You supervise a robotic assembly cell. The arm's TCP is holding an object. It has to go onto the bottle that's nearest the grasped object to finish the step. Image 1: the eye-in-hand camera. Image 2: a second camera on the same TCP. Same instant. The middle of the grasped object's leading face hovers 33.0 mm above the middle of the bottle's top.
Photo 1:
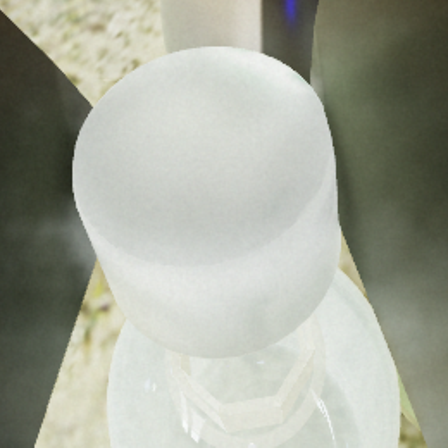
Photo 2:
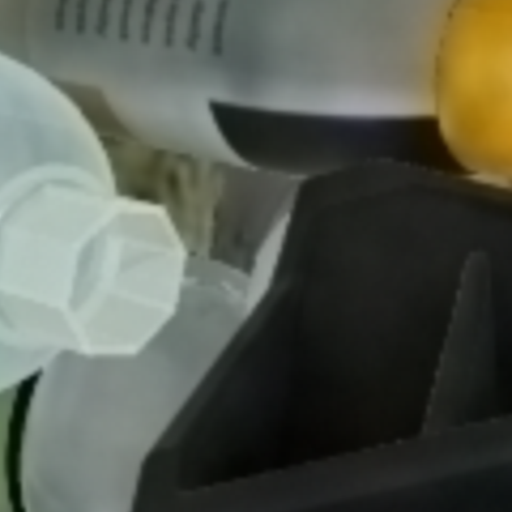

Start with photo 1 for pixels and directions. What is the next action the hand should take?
Tilt the object's rear end 3° right and 10° toward the bottom of the picture, pivoting on its leading end. Move the object 2.9 mm toward the bottom of the picture. Then guide it straight on.
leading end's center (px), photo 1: (222, 232)
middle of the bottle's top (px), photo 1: (239, 328)
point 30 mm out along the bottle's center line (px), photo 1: (225, 265)
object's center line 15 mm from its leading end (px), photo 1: (205, 159)
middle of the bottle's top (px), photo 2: (126, 279)
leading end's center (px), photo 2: (310, 314)
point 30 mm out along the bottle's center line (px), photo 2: (279, 323)
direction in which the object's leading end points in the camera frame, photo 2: [-0.87, 0.03, 0.48]
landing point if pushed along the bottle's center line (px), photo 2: (140, 266)
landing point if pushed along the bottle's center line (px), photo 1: (237, 308)
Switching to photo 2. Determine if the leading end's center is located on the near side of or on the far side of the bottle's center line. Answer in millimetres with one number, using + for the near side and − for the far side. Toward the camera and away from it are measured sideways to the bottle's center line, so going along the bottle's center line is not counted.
-1.8
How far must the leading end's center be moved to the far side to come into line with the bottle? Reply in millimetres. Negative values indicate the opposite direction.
-1.8
